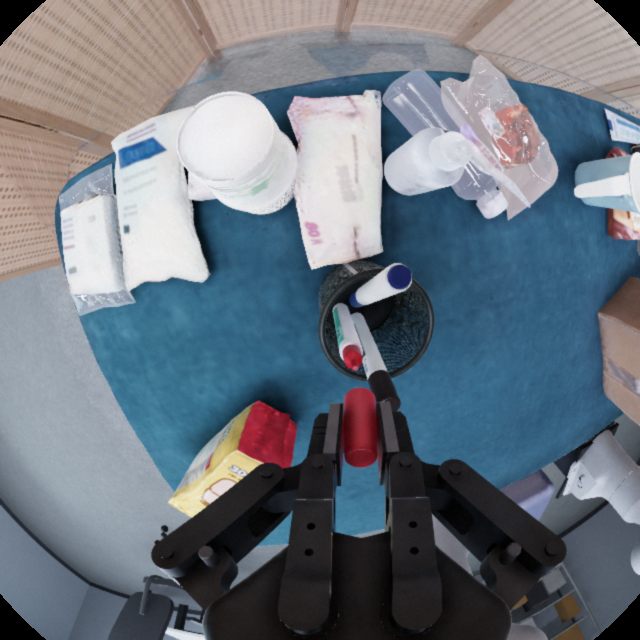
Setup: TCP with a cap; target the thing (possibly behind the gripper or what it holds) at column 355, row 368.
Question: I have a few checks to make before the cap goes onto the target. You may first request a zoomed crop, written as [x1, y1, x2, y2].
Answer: [300, 350, 400, 450]
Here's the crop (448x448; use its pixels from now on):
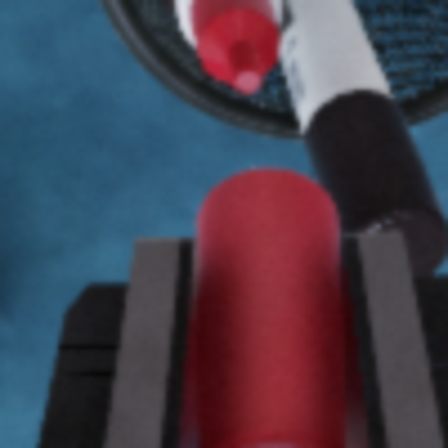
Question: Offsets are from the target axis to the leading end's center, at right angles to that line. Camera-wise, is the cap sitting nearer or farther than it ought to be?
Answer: farther
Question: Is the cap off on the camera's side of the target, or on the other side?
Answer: the other side
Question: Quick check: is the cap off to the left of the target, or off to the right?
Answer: It's off to the left.
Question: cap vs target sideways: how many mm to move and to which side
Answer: 3.4 mm, right
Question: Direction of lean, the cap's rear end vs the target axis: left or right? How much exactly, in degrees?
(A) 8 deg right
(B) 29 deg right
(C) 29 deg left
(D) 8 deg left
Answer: D
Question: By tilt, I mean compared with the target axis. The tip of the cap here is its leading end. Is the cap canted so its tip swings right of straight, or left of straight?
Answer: Right
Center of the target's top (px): (249, 82)
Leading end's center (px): (267, 225)
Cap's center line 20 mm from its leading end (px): (270, 330)
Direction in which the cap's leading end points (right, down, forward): [0.10, -0.35, 0.93]
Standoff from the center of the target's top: 27.7 mm
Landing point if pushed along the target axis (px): (234, 116)
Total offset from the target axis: 5.7 mm
